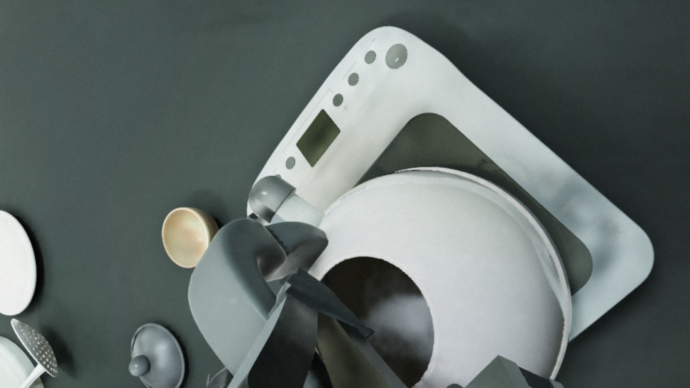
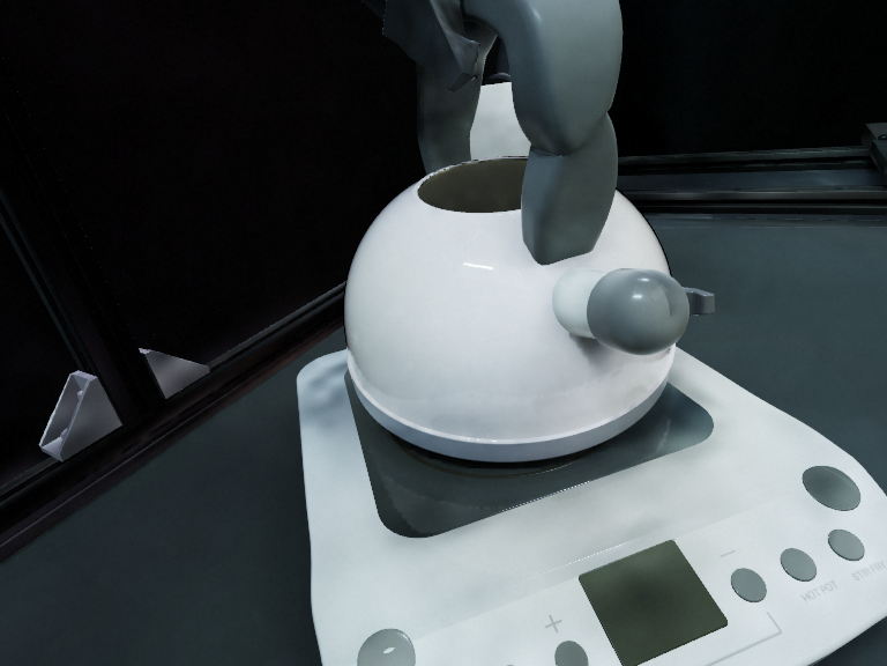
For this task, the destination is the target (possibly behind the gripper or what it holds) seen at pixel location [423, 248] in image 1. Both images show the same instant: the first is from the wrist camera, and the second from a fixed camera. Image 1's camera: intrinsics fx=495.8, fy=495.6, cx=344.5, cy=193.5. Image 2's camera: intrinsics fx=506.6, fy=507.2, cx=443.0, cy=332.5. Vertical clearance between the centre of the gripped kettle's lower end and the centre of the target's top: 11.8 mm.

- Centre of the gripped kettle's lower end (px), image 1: (433, 295)
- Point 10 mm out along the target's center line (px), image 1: (417, 252)
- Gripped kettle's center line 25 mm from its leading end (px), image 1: (412, 305)
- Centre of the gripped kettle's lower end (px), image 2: (504, 343)
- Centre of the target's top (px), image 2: (505, 399)
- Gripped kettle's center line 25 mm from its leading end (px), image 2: (501, 290)
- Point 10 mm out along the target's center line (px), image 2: (502, 377)
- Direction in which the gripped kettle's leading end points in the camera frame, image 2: [0.11, 0.82, 0.57]
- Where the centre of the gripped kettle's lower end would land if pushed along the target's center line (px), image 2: (506, 368)
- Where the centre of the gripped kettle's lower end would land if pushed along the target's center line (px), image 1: (439, 289)
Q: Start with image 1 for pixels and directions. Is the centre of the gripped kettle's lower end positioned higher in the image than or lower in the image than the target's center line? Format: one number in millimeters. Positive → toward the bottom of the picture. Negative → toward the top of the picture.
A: 20
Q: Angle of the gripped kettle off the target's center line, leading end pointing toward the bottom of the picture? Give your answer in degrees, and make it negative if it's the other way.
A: 6
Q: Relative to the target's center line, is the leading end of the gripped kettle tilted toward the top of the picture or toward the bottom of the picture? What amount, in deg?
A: 6° down
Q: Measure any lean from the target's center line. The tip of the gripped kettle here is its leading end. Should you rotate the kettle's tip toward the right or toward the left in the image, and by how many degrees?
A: Toward the left, 5°
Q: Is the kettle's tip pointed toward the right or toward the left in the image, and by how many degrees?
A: Toward the right, 5°
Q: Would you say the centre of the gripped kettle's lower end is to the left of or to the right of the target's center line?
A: Right
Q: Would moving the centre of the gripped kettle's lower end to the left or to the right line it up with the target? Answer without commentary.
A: Left
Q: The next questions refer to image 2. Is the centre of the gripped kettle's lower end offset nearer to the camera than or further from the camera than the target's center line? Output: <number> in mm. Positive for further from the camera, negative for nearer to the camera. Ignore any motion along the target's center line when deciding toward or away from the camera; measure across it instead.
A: 22
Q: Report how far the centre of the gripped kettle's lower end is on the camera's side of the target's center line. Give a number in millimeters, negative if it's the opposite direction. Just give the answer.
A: -22
